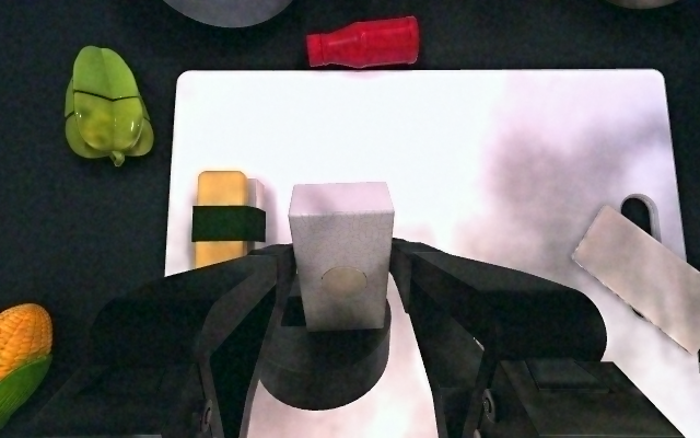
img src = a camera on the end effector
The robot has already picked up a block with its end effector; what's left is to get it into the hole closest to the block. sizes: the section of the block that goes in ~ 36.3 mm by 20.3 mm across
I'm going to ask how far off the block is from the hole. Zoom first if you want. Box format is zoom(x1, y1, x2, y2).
zoom(210, 158, 490, 438)
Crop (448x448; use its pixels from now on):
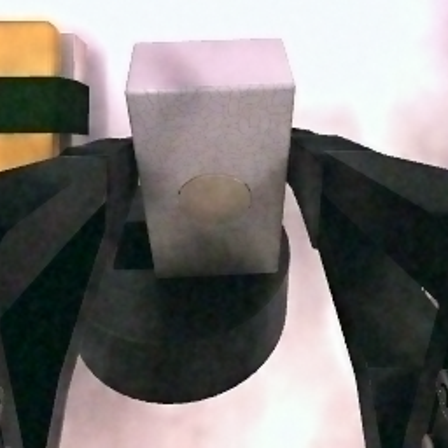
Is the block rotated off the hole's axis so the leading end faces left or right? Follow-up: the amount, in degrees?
Right, 1°
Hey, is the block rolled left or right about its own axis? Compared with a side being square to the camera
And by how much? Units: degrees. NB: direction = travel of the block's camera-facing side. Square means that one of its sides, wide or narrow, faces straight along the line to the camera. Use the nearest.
0°
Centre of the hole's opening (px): (176, 242)
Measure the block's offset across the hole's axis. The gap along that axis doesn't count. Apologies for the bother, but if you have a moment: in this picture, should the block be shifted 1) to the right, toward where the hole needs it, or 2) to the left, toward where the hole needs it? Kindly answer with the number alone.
2
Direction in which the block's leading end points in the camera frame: [0.01, 0.79, 0.61]
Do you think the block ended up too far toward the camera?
Yes
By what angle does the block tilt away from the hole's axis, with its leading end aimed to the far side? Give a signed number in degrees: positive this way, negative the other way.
11
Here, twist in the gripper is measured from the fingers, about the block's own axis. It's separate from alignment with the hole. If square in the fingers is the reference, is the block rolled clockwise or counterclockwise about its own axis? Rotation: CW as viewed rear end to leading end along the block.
Counterclockwise
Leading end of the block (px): (215, 247)
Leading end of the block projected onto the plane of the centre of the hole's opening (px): (216, 254)
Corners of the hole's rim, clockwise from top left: (123, 221), (234, 218), (236, 266), (112, 270)
